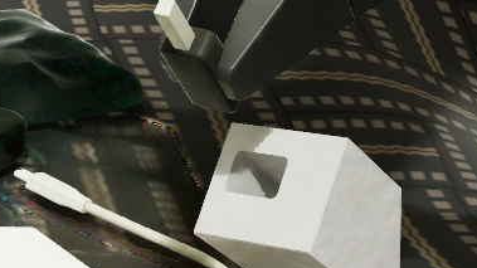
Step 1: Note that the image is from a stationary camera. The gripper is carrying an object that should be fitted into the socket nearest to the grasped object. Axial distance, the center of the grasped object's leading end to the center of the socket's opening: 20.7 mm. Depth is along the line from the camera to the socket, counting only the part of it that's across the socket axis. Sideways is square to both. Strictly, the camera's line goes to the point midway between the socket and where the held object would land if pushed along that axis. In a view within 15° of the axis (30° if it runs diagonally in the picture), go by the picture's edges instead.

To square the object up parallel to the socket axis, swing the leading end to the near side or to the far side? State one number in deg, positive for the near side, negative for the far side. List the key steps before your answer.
Leading end at (220, 97)
30 mm back along its center line: (176, 23)
If it were straight, that would be at (147, 34)
The difference has a component of 12.5 px to the near side
At about 3.66 px/mm, that's 12.5 / 3.66 = 3.4 mm
Its tail end leans asin(3.4 / 30) = 7° that way, so its leading end points to the far side
Answer: 7

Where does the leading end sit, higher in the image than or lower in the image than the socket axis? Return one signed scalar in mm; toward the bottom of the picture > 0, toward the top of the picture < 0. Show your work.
Leading end at (220, 97), socket at (256, 174)
Gap along the axis ≈ 20.7 mm
Pushed straight in, it lands at (265, 136)
Its miss has a component of 34.9 px toward the top of the picture
Scale that way ≈ 4.41 px/mm
Offset = 34.9 / 4.41 = 7.9 mm
Answer: -7.9
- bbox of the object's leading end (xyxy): [192, 79, 248, 116]
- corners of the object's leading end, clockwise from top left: (204, 79), (248, 88), (237, 116), (192, 106)
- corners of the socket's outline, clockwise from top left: (237, 149), (289, 157), (275, 199), (223, 191)
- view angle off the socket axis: 38 deg
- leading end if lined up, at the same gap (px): (210, 137)
